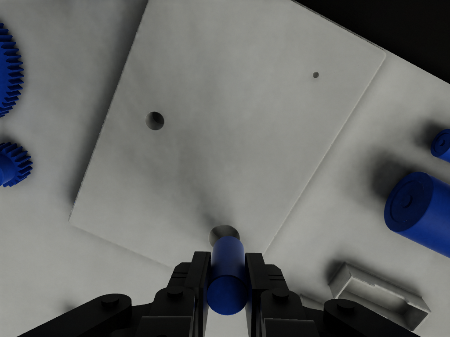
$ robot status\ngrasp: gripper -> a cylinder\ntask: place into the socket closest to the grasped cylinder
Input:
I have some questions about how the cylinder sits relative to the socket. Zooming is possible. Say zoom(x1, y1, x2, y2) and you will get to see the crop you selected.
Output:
zoom(150, 157, 330, 337)
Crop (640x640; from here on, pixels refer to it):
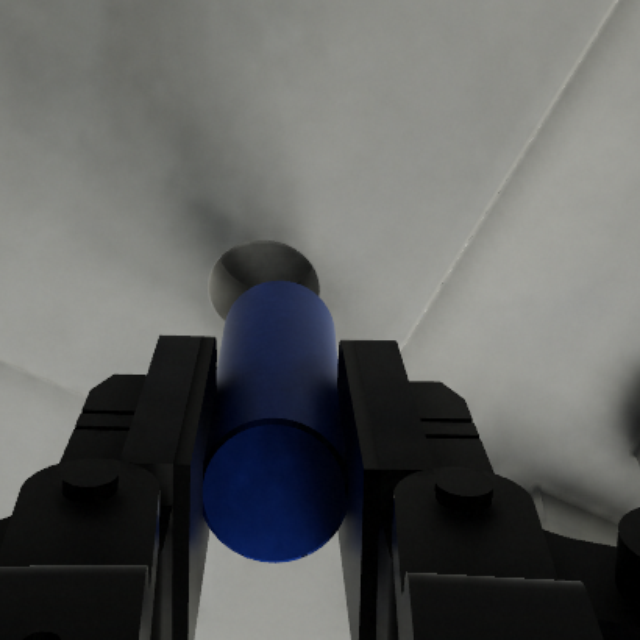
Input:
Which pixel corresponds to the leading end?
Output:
(279, 333)
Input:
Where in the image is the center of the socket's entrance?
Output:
(263, 289)
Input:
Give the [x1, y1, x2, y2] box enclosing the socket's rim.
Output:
[209, 240, 318, 336]
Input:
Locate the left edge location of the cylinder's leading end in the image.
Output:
(223, 329)
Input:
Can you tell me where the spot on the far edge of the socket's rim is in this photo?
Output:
(260, 336)
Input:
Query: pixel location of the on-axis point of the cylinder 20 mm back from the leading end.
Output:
(277, 386)
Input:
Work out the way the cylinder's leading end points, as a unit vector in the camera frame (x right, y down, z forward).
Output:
[0.02, -0.11, 0.99]
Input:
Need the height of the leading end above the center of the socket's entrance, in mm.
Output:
11.7
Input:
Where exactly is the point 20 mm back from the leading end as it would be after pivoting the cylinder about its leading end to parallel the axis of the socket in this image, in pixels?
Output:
(273, 420)
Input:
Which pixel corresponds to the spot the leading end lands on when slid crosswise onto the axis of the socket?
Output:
(259, 331)
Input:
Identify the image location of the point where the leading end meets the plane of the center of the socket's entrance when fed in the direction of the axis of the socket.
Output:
(282, 290)
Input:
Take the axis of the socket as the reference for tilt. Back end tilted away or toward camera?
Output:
toward
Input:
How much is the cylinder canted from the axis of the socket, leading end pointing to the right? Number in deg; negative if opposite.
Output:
0
